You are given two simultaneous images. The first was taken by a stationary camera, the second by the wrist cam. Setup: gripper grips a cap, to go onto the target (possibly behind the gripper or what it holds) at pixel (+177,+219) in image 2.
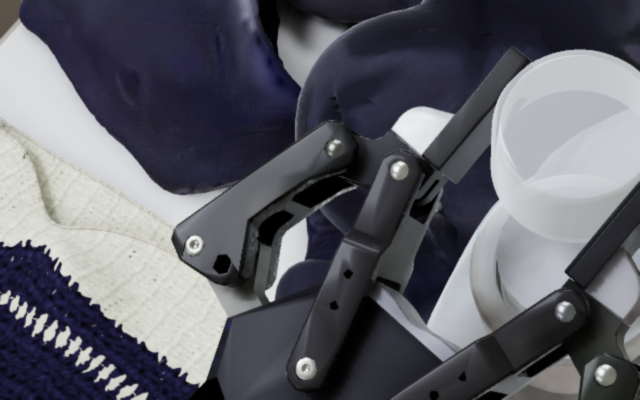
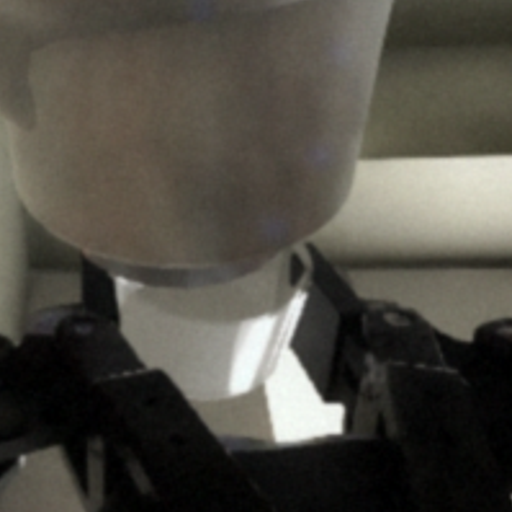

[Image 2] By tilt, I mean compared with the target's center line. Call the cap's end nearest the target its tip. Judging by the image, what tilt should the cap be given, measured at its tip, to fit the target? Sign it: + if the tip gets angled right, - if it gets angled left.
-4°
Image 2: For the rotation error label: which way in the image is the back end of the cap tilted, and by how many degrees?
Left, 4°
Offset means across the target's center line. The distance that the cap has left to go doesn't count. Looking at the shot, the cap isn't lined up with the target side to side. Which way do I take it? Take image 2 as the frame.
Left
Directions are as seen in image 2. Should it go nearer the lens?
Yes
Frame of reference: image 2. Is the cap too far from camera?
Yes
